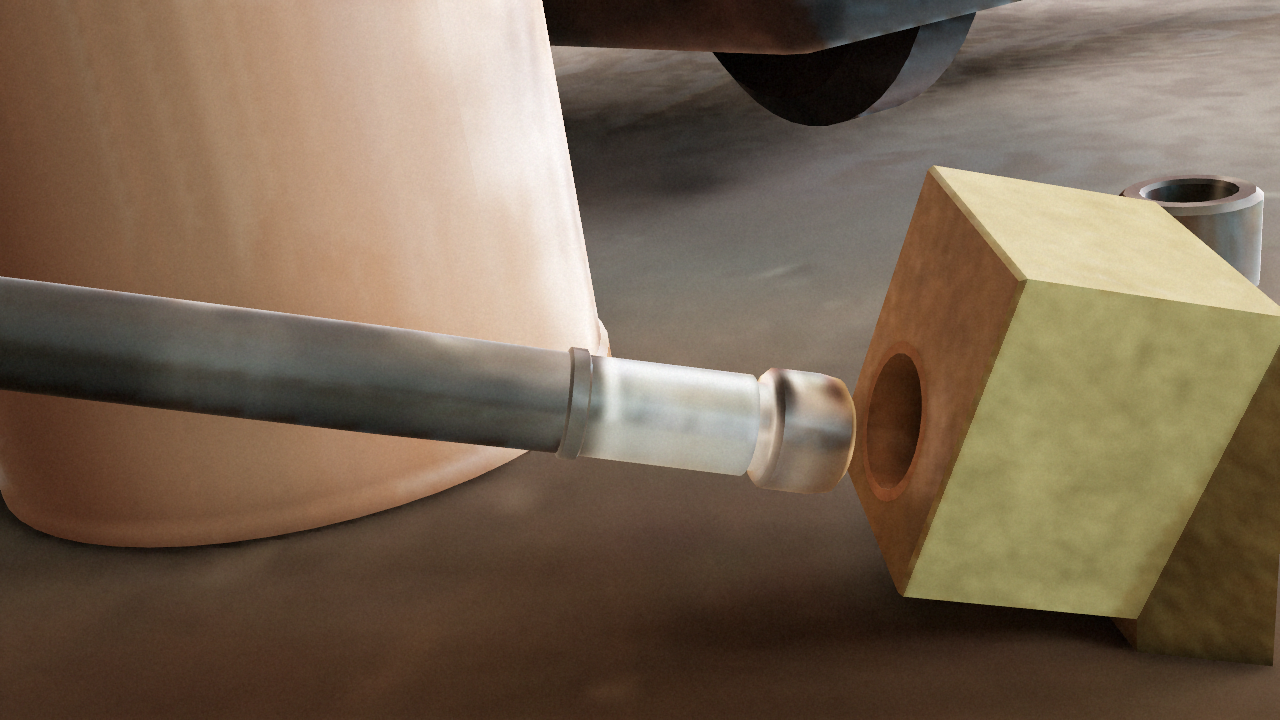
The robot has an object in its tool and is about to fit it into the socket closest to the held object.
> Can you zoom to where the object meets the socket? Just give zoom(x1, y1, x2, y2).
zoom(390, 60, 1050, 720)
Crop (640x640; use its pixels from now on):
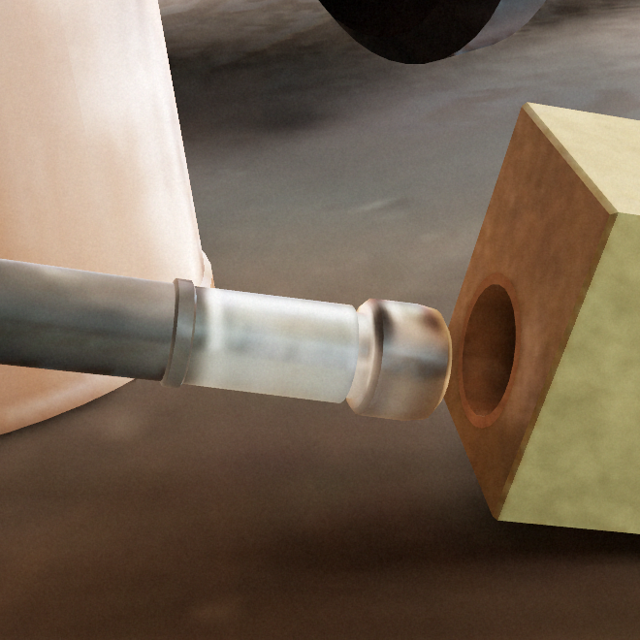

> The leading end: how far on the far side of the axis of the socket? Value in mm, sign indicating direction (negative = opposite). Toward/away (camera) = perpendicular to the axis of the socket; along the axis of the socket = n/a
-1.6

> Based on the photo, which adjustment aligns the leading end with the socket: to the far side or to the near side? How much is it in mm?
Far side, 1.6 mm

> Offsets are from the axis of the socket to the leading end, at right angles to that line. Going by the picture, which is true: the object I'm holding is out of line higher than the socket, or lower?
lower

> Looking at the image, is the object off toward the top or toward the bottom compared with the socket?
It's off toward the bottom of the image.

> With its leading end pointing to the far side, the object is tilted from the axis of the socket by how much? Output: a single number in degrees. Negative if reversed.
+0.3

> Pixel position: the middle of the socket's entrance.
x=487, y=350

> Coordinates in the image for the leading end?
x=435, y=365

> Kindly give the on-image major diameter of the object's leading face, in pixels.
112 px

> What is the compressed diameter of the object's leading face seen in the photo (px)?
39 px

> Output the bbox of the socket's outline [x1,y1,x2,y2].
[462, 284, 515, 416]

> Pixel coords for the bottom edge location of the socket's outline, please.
x=479, y=416

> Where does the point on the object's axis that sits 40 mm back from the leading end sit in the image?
x=91, y=322

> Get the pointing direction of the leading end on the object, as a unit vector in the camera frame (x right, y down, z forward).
[0.98, 0.13, 0.18]

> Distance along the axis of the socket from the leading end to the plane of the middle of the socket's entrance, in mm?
6.8 mm

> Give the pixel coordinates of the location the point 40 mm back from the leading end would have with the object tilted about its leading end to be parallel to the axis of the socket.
x=91, y=323

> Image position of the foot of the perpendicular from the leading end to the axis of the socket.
x=433, y=343

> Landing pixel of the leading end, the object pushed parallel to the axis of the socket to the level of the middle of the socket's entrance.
x=490, y=371
